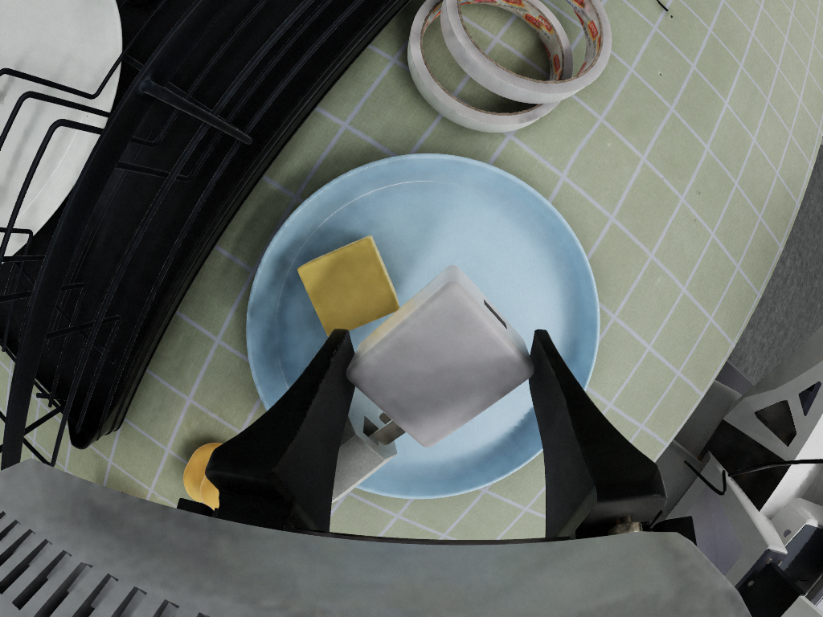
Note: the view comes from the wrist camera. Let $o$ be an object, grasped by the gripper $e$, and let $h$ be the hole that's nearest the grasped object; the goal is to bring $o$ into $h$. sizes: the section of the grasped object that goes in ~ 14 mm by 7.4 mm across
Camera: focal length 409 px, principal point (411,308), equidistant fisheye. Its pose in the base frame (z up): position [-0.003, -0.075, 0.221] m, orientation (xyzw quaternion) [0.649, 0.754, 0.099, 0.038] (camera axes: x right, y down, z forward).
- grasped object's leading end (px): (381,430)
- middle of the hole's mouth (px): (371,430)
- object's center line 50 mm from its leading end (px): (475,360)
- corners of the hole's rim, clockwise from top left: (364,415), (378,428), (378,446), (363,432)
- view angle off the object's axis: 58 degrees
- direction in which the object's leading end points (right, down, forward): [-0.72, 0.62, 0.31]
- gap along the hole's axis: 2.6 mm
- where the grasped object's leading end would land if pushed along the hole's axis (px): (376,434)
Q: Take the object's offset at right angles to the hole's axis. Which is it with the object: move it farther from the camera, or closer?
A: Move it closer to the camera, 1.8 mm.
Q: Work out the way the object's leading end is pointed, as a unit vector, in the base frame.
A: [0.77, -0.59, -0.23]
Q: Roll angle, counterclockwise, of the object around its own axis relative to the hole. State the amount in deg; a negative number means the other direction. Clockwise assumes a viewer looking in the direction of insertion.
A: 0
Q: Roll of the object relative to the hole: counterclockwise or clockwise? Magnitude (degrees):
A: 0 degrees
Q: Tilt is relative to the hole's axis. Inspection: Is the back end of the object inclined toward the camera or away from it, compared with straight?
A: The back end is inclined 13° toward the camera.
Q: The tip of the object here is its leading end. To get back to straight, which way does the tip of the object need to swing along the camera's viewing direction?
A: Toward the camera
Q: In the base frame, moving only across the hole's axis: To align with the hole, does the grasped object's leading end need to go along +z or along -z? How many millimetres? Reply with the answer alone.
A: +z, 0.7 mm
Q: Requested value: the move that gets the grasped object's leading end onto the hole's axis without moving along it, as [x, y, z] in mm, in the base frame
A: [-2.1, -2.6, 0.7]
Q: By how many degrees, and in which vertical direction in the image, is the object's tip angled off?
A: 4° up
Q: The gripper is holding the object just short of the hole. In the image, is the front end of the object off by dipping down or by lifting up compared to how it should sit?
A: up
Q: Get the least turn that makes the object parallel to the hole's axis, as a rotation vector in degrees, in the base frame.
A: [-8, -10, -1]
